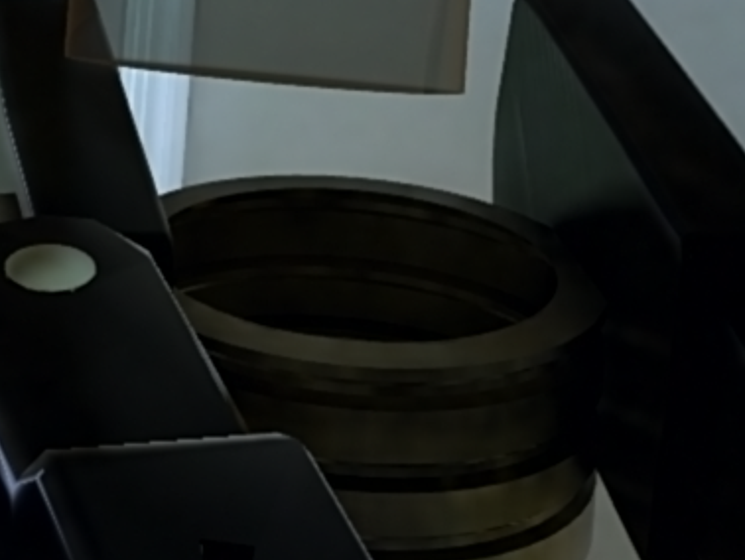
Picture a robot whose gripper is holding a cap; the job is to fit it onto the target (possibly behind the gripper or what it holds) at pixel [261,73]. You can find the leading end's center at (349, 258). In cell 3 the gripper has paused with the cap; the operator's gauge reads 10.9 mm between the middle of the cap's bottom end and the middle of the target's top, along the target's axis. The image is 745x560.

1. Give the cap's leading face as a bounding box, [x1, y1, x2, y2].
[102, 171, 609, 365]
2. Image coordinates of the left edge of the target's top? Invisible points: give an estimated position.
(63, 54)
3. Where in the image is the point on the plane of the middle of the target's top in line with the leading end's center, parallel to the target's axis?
(361, 83)
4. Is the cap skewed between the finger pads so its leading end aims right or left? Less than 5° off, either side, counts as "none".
none
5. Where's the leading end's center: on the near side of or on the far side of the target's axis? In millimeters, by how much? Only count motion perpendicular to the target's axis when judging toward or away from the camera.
Hard to tell from this view: probably between 5.0 mm to the near side and 6.0 mm to the far side. I'd look again from closer, or from another side.
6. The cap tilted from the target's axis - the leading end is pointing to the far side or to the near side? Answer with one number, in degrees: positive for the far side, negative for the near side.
-15
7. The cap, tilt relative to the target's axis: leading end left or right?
Left
